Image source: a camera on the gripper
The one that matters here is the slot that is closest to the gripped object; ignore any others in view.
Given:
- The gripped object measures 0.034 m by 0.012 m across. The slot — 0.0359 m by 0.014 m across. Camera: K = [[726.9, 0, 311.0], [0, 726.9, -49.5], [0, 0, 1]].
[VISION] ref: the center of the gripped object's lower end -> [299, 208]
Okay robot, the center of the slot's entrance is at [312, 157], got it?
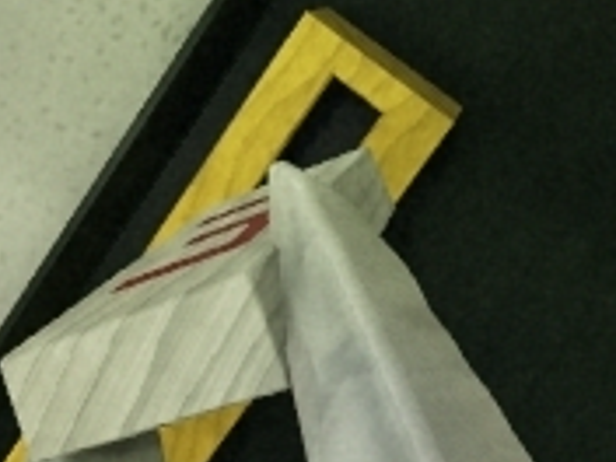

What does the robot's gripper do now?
Roll the gripped object 31 degrees counterclockwise, as seen from its tail end. Shift the gripped object 7 mm left. Then guide it straight in.
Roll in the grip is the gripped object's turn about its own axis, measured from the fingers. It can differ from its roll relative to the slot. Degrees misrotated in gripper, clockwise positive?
+14°
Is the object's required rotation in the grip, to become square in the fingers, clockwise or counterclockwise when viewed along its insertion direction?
Counterclockwise
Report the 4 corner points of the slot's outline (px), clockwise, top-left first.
[332, 73], [384, 113], [293, 241], [245, 199]
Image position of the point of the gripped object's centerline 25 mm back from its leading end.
[245, 262]
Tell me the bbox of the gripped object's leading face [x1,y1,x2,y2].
[208, 143, 398, 269]
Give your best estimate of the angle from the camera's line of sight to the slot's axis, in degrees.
23
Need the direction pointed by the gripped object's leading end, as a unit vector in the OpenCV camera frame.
[0.30, 0.02, 0.95]
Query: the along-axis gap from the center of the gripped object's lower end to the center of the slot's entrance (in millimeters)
31
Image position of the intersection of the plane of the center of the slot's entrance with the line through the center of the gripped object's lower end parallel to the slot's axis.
[344, 163]
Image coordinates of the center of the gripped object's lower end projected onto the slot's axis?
[261, 200]
